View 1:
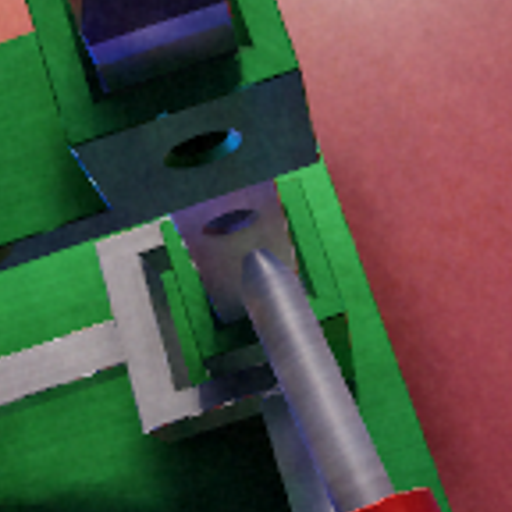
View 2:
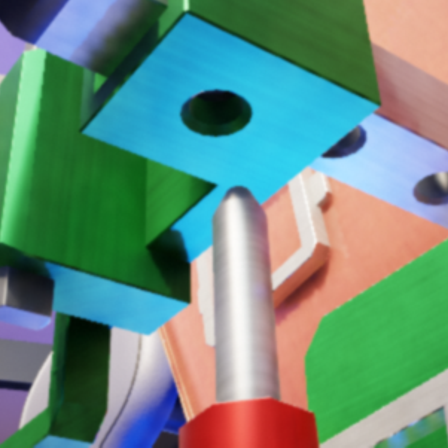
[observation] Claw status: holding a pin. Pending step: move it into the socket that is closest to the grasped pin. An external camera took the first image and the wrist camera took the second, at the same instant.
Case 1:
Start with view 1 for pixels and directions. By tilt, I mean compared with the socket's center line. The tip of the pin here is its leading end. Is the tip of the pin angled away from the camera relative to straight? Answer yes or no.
yes
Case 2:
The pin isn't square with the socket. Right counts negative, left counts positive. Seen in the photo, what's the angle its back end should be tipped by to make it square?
5°
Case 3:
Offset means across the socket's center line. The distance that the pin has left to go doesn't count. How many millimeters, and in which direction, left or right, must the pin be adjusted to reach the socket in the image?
2 mm, left
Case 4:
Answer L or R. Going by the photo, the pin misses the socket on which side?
R
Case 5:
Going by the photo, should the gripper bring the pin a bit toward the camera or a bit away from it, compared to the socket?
A bit toward the camera, 1 mm.
